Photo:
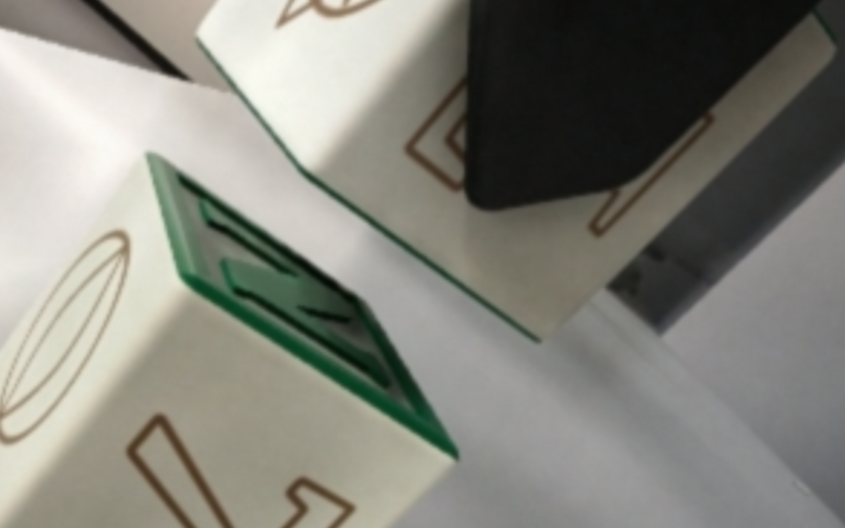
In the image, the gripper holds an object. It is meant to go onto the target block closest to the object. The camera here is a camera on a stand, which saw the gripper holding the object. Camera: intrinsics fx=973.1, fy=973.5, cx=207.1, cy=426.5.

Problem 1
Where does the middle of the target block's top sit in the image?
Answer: (297, 290)
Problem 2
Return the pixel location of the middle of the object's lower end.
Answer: (360, 189)
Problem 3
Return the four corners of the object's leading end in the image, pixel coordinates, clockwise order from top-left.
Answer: (186, 36), (399, 197), (546, 354), (297, 176)
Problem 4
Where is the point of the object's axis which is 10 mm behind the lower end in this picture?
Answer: (439, 94)
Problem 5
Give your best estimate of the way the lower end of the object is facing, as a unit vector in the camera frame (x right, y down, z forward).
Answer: [-0.61, 0.71, 0.37]
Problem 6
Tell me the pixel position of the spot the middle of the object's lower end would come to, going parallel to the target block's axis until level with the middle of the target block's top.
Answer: (289, 274)
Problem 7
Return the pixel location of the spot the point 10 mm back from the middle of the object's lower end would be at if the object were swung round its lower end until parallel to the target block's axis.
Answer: (440, 94)
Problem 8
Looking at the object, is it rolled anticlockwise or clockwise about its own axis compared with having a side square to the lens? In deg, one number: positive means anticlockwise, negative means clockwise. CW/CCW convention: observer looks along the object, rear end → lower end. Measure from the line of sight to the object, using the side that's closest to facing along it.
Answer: +34
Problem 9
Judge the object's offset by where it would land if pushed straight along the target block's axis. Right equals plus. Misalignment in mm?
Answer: -1.5 mm
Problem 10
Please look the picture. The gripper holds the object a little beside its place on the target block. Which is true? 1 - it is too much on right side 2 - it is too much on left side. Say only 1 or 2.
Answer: 2
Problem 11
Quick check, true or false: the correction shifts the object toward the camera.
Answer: True
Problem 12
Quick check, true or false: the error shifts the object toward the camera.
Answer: False
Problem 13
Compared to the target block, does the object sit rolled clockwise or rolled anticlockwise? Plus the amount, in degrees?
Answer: 9° anticlockwise
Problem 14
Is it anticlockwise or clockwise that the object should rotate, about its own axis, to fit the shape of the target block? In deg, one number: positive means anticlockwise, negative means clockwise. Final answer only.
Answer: -9
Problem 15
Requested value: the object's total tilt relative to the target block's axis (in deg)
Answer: 0
